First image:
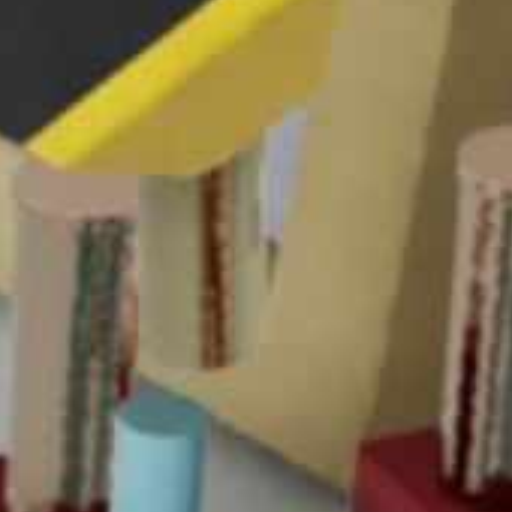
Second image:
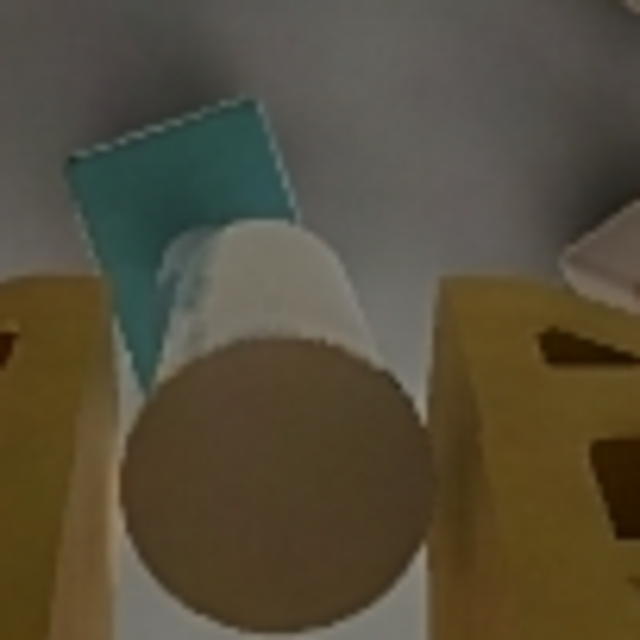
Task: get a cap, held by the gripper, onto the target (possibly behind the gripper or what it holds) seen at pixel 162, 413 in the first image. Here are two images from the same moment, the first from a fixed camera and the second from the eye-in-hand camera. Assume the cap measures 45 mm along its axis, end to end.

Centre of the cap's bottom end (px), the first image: [202, 339]
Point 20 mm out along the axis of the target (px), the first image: [174, 239]
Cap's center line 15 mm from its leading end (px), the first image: [200, 206]
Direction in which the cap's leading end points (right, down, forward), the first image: [0.01, 0.86, 0.51]
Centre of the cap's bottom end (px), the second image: [263, 305]
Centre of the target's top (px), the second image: [209, 319]
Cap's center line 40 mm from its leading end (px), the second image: [276, 461]
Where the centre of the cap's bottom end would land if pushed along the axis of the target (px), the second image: [259, 290]
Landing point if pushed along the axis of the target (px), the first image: [196, 430]

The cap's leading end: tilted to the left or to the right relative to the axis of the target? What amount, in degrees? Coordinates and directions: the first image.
Right, 5 deg

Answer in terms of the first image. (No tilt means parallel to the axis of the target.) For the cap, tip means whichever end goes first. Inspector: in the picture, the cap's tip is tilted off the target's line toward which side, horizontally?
Right

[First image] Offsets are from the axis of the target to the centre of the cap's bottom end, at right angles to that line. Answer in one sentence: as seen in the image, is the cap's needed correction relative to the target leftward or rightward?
Its needed correction is leftward.

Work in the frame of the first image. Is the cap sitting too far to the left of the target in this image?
No

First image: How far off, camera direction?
2.8 mm too close to the camera.

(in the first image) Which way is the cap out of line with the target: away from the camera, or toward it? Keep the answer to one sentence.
It is out of line toward the camera.

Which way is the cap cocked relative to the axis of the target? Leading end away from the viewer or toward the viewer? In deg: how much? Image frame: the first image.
Away, 1 deg
